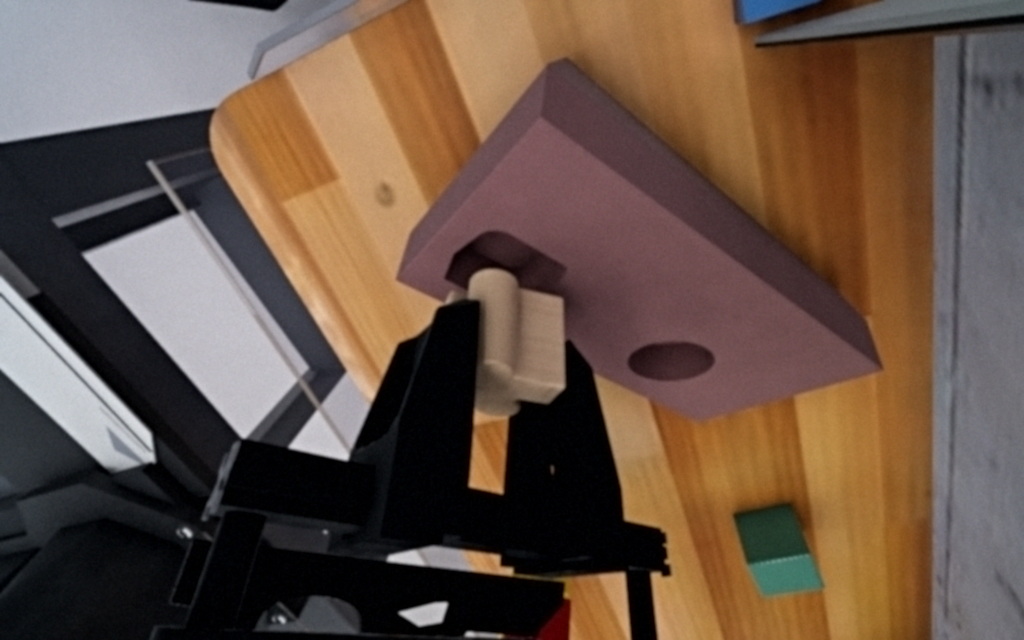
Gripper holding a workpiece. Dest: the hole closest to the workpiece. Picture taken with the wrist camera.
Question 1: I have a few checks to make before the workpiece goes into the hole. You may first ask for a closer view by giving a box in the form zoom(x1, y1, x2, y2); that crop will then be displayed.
zoom(390, 170, 690, 470)
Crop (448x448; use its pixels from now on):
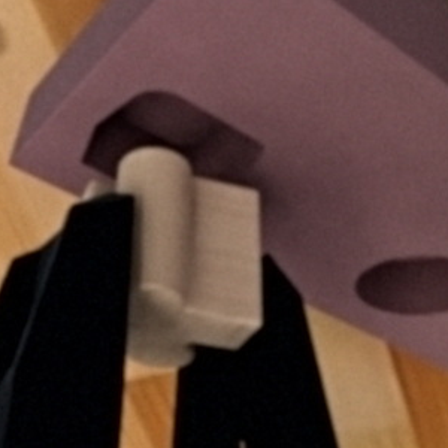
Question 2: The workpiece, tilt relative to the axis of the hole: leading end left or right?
Left
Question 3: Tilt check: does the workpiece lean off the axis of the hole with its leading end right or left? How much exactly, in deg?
Left, 4°
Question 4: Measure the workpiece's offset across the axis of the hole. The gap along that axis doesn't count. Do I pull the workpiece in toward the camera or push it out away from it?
Pull it in toward the camera, 1.6 mm.
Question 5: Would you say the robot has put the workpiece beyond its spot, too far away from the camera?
Yes
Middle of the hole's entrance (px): (169, 154)
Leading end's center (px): (163, 202)
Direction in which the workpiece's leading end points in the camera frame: [0.04, -0.84, 0.54]
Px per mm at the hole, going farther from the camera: 3.3
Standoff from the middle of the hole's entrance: 9.7 mm
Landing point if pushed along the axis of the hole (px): (170, 160)
